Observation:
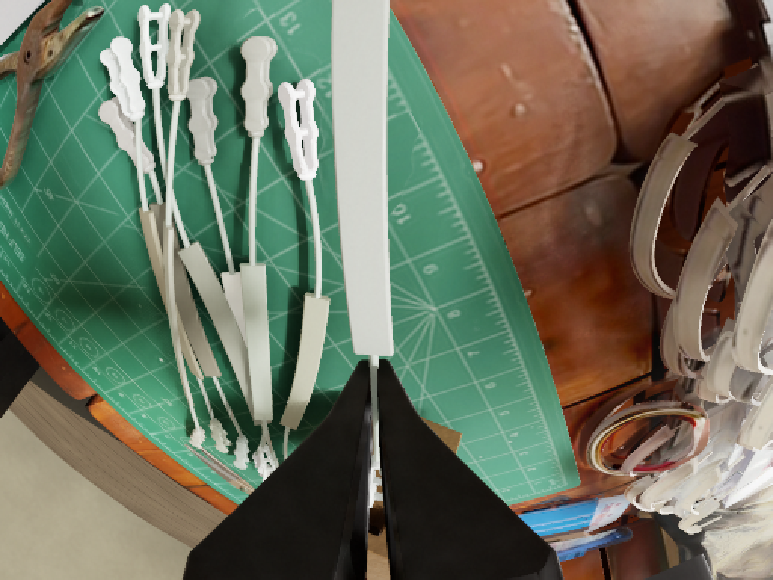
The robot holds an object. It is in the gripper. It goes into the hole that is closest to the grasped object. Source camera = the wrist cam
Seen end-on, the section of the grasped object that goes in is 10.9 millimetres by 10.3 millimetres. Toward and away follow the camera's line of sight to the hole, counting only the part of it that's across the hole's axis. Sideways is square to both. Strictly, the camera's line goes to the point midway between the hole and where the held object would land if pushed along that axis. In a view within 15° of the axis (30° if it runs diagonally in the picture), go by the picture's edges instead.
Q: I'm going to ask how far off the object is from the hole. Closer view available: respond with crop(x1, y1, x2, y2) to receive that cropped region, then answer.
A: crop(310, 420, 470, 580)
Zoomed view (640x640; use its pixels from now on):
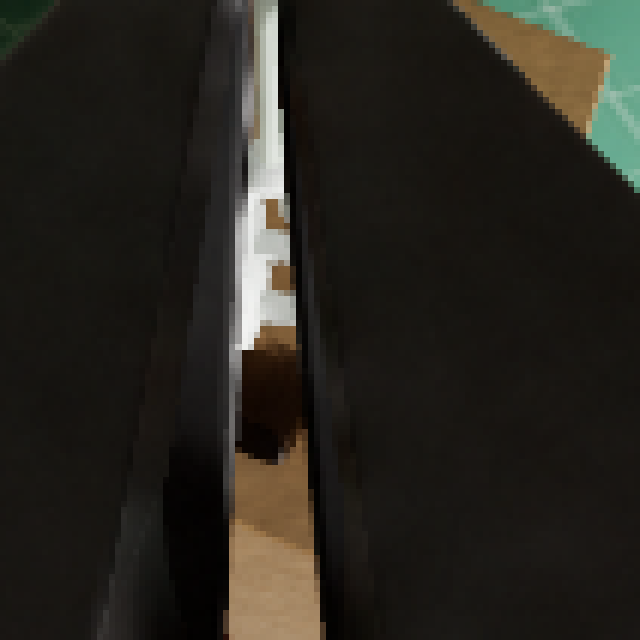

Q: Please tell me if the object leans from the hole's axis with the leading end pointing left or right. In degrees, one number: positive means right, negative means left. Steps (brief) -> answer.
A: Leading end at (289, 327)
30 mm back along its center line: (269, 177)
If it were straight, that would be at (352, 198)
The difference has a component of 84.4 px left
At about 11.58 px/mm, that's 84.4 / 11.58 = 7.3 mm
Its rear end leans asin(7.3 / 30) = 14° that way, so its leading end points right
So: 14

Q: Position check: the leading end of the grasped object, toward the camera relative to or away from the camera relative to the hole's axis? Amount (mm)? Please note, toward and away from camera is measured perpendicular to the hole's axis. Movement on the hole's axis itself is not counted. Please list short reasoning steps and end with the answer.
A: Leading end at (289, 327), hole at (250, 392)
Gap along the axis ≈ 5.1 mm
Pushed straight in, it lands at (280, 345)
Its miss has a component of 54.6 px away from the camera
Scale that way ≈ 8.55 px/mm
Offset = 54.6 / 8.55 = 6.4 mm
So: away, 6.4 mm

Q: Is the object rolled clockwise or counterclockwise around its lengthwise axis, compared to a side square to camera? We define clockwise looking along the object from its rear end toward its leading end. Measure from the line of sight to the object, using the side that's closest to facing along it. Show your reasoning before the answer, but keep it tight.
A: Across its leading end, its midline runs from (240, 320) to (339, 334)
Square to the camera, that would run from (239, 333) to (339, 321)
So it's rolled about 18° clockwise
So: clockwise

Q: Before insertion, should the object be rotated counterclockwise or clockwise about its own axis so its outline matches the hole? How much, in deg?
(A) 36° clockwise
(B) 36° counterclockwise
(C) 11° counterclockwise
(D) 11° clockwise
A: D

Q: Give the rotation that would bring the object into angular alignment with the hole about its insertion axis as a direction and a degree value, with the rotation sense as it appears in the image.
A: clockwise 11 deg

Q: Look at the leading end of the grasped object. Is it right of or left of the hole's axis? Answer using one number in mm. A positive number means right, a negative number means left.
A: 0.6

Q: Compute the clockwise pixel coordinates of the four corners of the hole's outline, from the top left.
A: (219, 315), (331, 364), (283, 470), (166, 419)

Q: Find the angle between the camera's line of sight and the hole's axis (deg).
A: 22°

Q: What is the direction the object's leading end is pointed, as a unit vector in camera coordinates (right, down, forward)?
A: [0.05, 0.85, 0.53]

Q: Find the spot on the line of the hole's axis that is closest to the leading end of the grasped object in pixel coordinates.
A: (259, 375)
